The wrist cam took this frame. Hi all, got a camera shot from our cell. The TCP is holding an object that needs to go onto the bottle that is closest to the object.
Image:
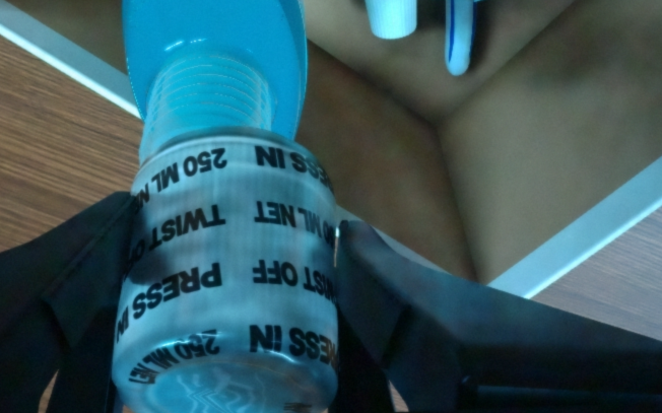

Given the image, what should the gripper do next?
Tilt the object's rear end 13.4° closer to the camera, pivoting on its leading end. Shift the object 5 mm left and 11 mm farther from the camera. Then push it straight on.

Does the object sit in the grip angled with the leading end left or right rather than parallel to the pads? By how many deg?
1.0° right

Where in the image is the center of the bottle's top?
(203, 177)

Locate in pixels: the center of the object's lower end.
(233, 183)

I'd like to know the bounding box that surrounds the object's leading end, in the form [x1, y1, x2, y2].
[138, 121, 328, 235]

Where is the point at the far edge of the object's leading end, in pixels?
(227, 236)

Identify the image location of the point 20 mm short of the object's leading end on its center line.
(228, 291)

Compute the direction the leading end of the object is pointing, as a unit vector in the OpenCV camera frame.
[0.03, -0.74, 0.67]

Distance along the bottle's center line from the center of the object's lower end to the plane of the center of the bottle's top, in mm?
14 mm

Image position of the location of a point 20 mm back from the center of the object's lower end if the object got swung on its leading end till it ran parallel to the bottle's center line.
(228, 271)

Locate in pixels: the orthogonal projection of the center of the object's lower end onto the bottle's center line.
(198, 228)

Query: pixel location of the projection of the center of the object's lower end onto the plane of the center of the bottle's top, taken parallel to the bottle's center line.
(236, 133)
